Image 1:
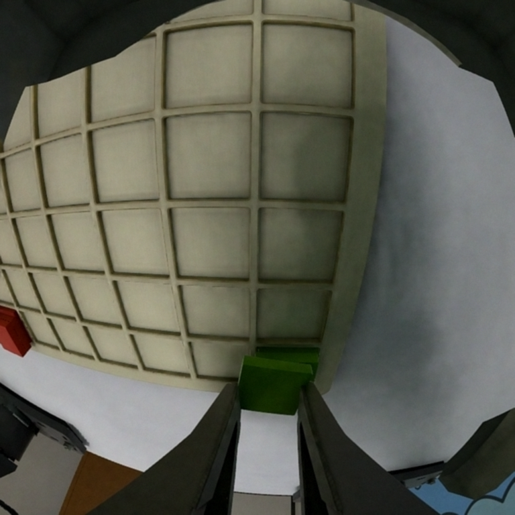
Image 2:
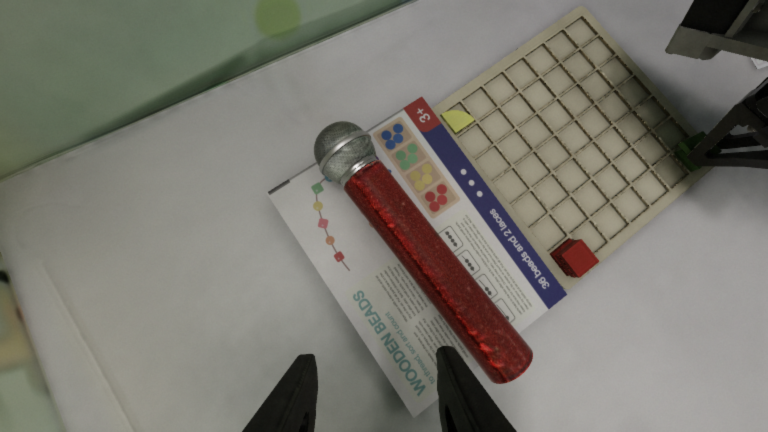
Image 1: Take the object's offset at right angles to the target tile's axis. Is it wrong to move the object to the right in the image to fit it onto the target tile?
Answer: No

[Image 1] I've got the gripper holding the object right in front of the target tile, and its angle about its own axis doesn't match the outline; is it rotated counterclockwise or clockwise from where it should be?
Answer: It's rotated 10° clockwise from where it should be.

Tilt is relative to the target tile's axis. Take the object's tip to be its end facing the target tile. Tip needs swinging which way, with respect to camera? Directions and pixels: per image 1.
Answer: Toward the camera.

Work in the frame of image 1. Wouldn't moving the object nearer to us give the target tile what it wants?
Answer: No

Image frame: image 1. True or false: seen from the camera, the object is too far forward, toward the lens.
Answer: True
